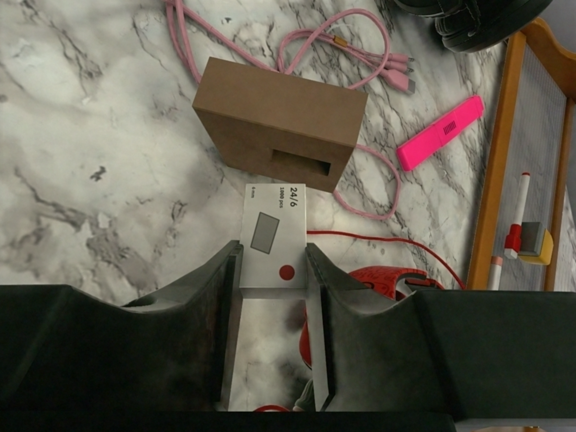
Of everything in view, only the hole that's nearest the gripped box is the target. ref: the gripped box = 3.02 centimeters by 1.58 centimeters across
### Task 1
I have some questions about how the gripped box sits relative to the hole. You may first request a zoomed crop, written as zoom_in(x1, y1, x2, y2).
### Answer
zoom_in(150, 90, 420, 360)
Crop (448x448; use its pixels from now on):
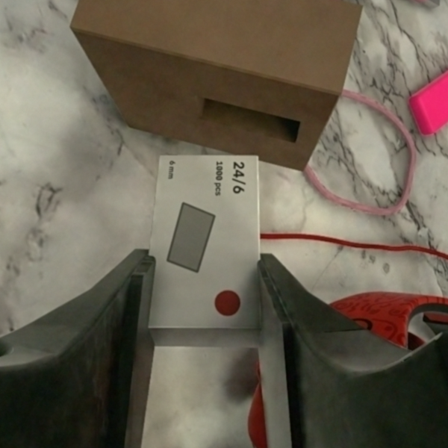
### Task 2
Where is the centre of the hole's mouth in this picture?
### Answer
[247, 120]
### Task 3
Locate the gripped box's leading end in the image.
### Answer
[209, 169]
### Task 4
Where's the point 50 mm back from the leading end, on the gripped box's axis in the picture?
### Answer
[203, 321]
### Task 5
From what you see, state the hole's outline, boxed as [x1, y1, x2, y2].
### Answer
[194, 95, 302, 143]
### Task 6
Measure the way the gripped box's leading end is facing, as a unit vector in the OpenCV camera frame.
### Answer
[0.01, -0.85, 0.53]
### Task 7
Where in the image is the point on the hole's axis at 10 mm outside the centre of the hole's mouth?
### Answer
[239, 148]
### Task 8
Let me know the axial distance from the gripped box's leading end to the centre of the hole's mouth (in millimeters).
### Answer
20 mm
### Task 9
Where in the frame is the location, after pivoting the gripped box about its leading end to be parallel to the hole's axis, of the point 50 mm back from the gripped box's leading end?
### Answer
[165, 325]
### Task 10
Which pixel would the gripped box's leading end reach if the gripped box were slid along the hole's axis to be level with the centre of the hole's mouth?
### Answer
[225, 113]
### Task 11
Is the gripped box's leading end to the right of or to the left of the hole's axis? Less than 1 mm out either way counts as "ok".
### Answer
left
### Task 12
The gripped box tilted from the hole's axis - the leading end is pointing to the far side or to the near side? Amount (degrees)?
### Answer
far side, 23 degrees
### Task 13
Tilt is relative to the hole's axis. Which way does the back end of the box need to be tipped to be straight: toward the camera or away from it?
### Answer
The back end needs to be tipped away from the camera.
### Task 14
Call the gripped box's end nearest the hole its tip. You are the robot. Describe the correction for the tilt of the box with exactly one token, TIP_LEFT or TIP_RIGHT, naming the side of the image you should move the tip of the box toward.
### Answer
TIP_RIGHT
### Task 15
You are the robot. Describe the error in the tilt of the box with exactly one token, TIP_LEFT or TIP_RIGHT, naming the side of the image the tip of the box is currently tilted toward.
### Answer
TIP_LEFT
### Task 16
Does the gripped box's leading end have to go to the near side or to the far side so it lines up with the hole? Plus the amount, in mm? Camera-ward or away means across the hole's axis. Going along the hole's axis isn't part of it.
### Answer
far side, 1 mm
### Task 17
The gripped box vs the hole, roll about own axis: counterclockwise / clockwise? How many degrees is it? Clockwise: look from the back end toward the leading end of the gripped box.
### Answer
counterclockwise, 2 degrees
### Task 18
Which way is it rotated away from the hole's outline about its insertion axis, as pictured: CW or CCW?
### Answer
CCW
